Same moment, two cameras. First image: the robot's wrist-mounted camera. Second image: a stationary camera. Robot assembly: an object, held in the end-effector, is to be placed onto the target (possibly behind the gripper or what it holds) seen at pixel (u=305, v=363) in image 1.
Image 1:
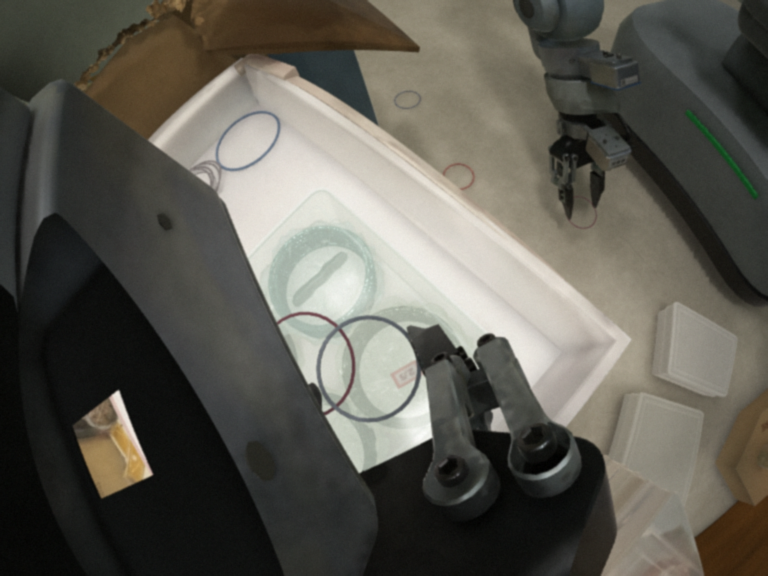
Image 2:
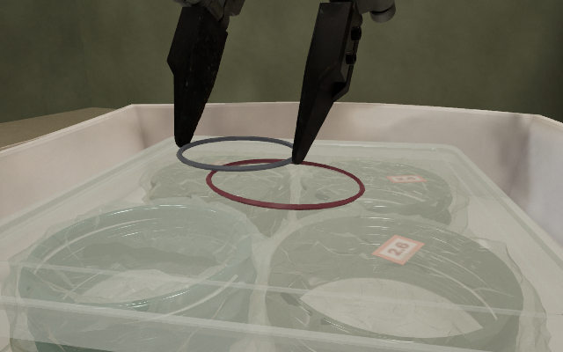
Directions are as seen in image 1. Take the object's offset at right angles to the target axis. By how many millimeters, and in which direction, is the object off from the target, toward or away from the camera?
32.7 mm toward the camera
